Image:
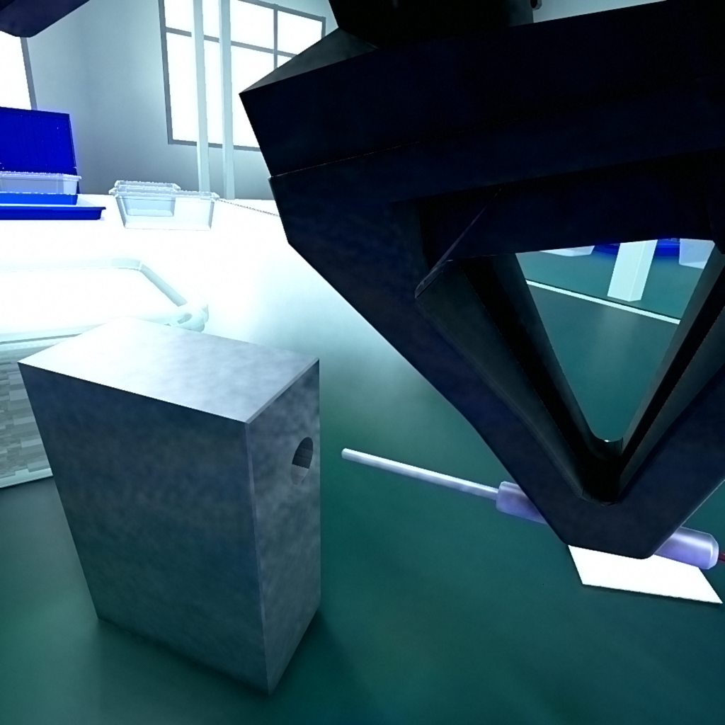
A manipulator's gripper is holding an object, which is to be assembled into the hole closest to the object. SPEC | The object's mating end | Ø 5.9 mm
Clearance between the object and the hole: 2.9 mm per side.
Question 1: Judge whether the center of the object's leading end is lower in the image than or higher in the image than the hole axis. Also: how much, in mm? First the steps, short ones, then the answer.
Leading end at [342, 452], hole at [302, 460]
Gap along the axis ≈ 9.8 mm
Pushed straight in, it lands at [305, 442]
Its miss has a component of 18.1 px toward the top of the picture
Scale that way ≈ 4.23 px/mm
Offset = 18.1 / 4.23 = 4.3 mm
Answer: Higher, 4.3 mm
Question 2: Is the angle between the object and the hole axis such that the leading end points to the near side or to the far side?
Far side
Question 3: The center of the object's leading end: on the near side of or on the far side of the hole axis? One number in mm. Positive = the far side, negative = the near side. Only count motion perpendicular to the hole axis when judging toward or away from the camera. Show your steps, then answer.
Leading end at [342, 452], hole at [302, 460]
Gap along the axis ≈ 9.8 mm
Pushed straight in, it lands at [305, 442]
Its miss has a component of 2.1 px to the near side
Scale that way ≈ 1.57 px/mm
Offset = 2.1 / 1.57 = 1.3 mm
Answer: -1.3
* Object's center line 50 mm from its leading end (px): [571, 515]
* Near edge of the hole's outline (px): [292, 458]
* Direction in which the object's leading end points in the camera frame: [-0.89, -0.16, 0.44]
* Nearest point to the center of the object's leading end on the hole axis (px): [339, 471]
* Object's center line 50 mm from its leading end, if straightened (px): [569, 513]
